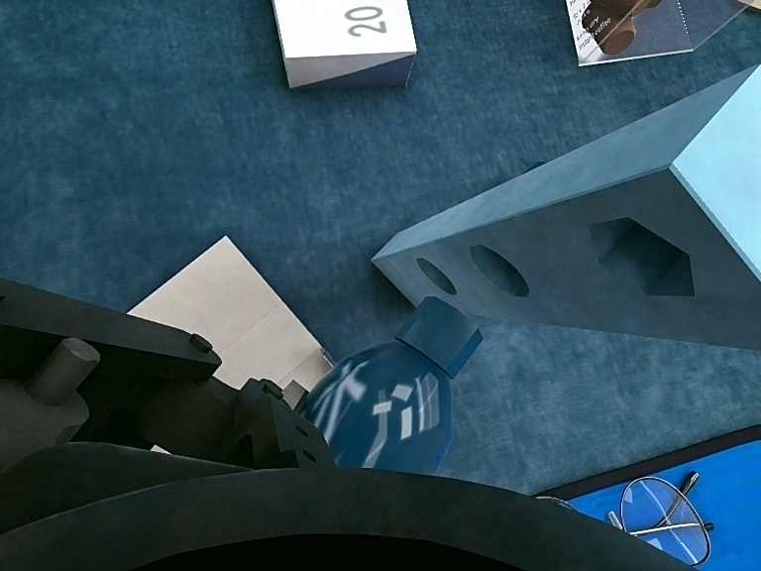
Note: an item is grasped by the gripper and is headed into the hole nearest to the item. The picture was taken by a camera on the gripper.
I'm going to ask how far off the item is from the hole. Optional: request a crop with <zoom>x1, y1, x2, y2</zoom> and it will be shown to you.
<zoom>280, 220, 600, 540</zoom>
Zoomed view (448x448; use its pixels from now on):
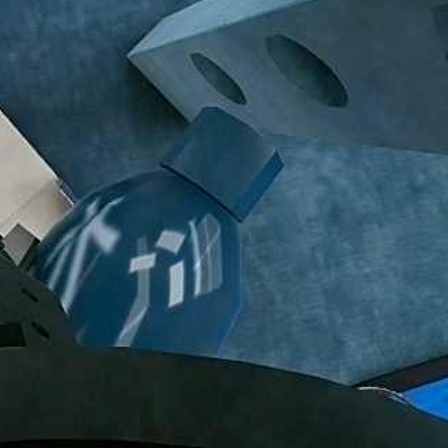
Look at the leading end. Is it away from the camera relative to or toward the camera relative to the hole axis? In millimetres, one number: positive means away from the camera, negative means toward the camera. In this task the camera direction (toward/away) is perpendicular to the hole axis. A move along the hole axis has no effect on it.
3.4
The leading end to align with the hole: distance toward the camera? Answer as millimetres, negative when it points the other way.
3.4
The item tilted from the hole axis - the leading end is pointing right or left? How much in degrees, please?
Left, 6.3 deg
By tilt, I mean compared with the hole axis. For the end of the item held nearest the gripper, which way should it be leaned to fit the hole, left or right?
left
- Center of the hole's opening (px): (305, 71)
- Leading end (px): (243, 135)
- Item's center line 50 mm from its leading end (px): (102, 325)
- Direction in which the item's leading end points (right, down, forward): [0.61, -0.77, 0.17]
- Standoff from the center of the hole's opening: 19.0 mm
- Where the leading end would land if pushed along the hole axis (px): (300, 74)
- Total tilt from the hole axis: 6.3 deg
